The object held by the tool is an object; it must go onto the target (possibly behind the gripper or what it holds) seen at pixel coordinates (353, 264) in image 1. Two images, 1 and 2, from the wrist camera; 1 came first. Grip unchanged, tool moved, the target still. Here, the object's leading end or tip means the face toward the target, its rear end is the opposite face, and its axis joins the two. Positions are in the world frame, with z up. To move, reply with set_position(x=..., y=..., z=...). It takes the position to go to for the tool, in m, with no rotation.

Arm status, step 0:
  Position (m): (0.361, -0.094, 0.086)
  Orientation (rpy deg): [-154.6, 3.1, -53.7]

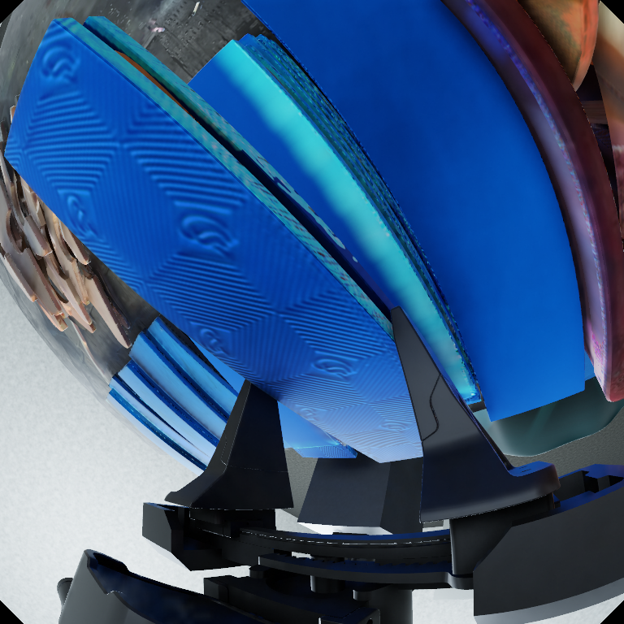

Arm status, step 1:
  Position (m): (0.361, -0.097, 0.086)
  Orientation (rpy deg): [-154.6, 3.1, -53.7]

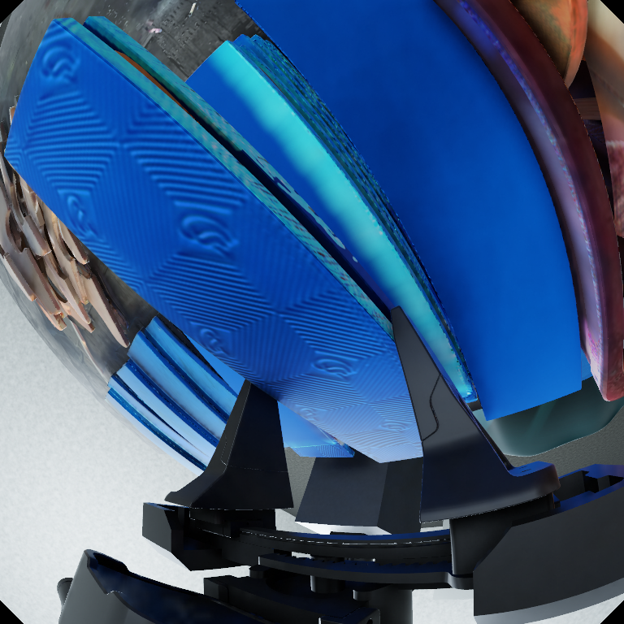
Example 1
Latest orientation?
[-154.6, 3.1, -53.7]
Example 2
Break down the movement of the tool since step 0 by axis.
(0.000, -0.003, 0.000)
